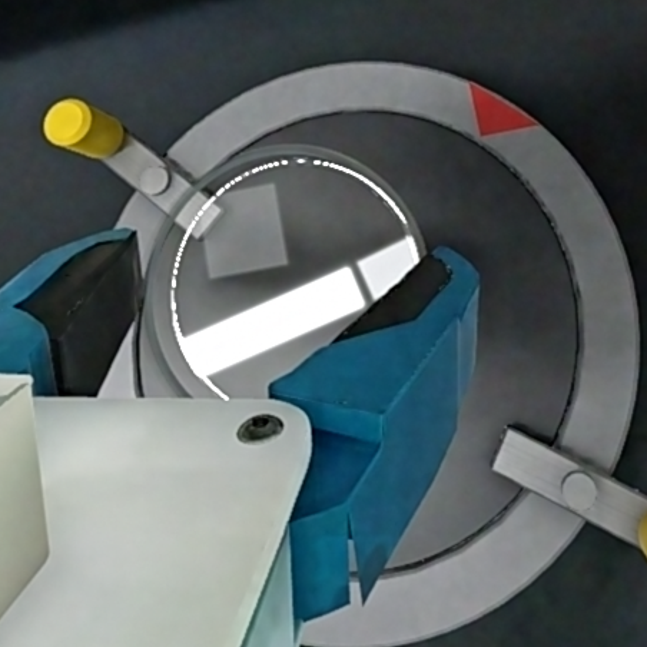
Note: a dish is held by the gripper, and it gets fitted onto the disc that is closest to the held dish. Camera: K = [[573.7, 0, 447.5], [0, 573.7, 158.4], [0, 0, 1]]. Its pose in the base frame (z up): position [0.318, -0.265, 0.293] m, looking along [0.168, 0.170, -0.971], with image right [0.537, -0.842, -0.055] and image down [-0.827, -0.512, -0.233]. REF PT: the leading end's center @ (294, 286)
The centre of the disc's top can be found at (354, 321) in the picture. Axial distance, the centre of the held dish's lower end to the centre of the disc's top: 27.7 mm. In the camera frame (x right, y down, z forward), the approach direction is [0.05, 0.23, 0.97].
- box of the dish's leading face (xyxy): [169, 157, 424, 424]
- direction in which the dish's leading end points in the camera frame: [0.08, 0.14, 0.99]
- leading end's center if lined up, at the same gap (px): (337, 324)
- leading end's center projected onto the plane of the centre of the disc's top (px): (317, 287)
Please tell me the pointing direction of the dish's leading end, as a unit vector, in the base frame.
[0.09, 0.03, -1.00]
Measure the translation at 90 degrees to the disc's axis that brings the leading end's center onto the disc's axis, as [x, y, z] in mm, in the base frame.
[-2.5, -19.7, 0.0]
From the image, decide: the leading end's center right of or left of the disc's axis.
left
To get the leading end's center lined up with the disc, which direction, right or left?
right
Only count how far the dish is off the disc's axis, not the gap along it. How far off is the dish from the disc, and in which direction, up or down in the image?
12.7 mm up
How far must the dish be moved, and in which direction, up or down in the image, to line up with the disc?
12.7 mm down
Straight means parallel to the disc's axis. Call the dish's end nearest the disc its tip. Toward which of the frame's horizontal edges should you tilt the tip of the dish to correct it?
Toward the bottom edge
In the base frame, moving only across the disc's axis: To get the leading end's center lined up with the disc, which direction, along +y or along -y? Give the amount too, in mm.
-y, 19.7 mm
